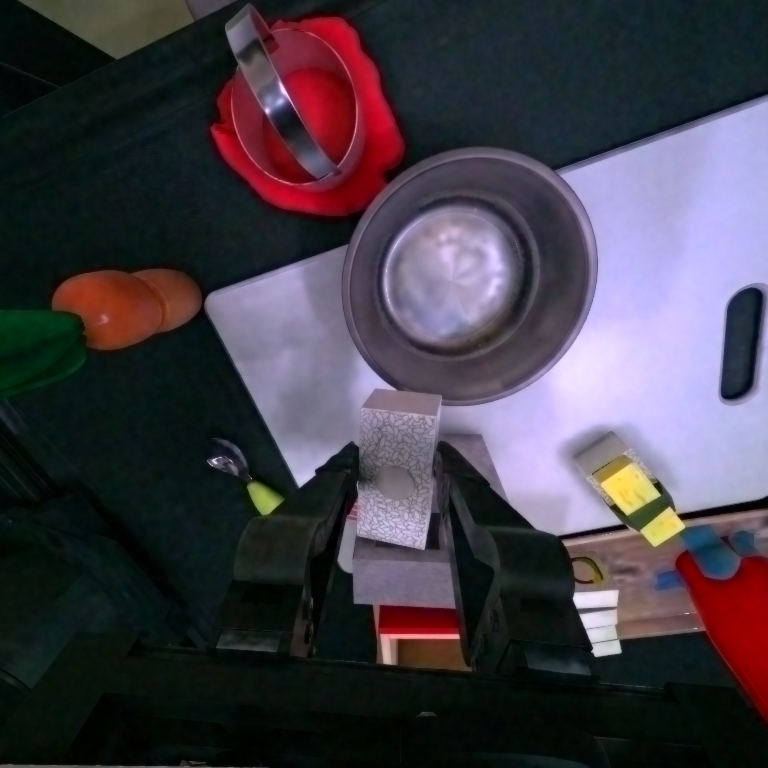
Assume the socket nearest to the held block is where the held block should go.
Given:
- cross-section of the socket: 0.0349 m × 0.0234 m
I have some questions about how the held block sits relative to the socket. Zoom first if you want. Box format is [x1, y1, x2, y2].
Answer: [320, 330, 550, 560]
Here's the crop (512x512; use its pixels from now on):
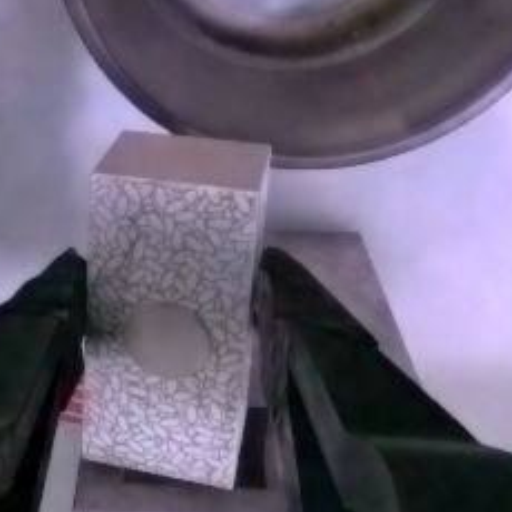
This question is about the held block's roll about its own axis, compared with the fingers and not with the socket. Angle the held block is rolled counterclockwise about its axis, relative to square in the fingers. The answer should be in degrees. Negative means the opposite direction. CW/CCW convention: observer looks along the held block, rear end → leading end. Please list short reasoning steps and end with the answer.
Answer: Across its leading end, its midline runs from (95, 422) to (239, 451)
Square in the fingers, that would run from (92, 433) to (240, 440)
So it's rolled about 11° clockwise
So: -11
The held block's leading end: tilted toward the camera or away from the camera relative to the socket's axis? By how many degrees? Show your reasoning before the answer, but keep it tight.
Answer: If it were straight, the held block would be seen about 43° from end-on
It's seen about 46° from end-on
Its rear end leans 46 - 43 = 3° away from the camera, so its leading end points toward the camera
So: 3 deg toward
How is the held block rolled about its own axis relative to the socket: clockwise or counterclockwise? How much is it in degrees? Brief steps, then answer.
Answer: Across its leading end, its midline runs from (95, 422) to (239, 451)
Matched to the socket, that would run from (92, 433) to (240, 439)
So it's rolled about 12° clockwise
So: 12 deg clockwise
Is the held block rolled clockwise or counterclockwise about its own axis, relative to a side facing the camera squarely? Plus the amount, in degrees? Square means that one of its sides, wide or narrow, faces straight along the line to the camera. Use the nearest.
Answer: 11 deg clockwise
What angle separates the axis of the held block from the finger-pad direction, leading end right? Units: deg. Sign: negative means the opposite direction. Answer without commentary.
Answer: 3
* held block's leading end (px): (166, 436)
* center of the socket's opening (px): (198, 442)
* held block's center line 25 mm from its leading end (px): (169, 347)
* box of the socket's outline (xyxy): [119, 401, 280, 489]
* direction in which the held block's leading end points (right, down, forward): [-0.02, 0.93, 0.37]
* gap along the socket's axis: 1.3 mm
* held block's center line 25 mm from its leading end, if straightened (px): (169, 351)
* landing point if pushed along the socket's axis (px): (165, 440)
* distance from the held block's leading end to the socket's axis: 7.5 mm
